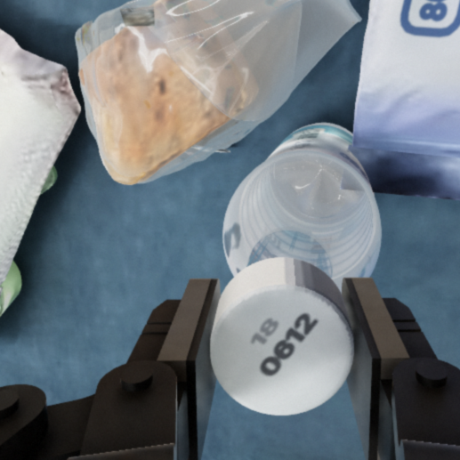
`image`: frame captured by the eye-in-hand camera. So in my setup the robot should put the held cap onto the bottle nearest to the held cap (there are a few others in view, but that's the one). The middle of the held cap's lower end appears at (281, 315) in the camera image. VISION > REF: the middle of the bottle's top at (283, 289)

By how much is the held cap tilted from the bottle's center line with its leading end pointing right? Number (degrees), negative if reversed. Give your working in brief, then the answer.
Leading end at (281, 315)
10 mm back along its center line: (281, 338)
If it were straight, that would be at (274, 338)
The difference has a component of 7.0 px right
At about 4.58 px/mm, that's 7.0 / 4.58 = 1.5 mm
Its back end leans asin(1.5 / 10) = 9° that way, so its leading end points left
So: -9

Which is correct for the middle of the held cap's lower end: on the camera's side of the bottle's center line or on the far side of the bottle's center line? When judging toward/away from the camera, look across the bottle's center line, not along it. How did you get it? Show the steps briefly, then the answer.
Leading end at (281, 315), bottle at (283, 289)
Gap along the axis ≈ 21.4 mm
Pushed straight on, it lands at (293, 277)
Its miss has a component of 14.8 px towards the camera
Scale that way ≈ 3.3 px/mm
Offset = 14.8 / 3.3 = 4.5 mm
So: camera's side

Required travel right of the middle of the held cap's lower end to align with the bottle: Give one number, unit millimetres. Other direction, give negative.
-1.5
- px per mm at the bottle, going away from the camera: 3.3
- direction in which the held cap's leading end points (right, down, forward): [-0.02, -0.19, 0.98]
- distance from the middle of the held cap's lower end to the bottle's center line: 4.7 mm
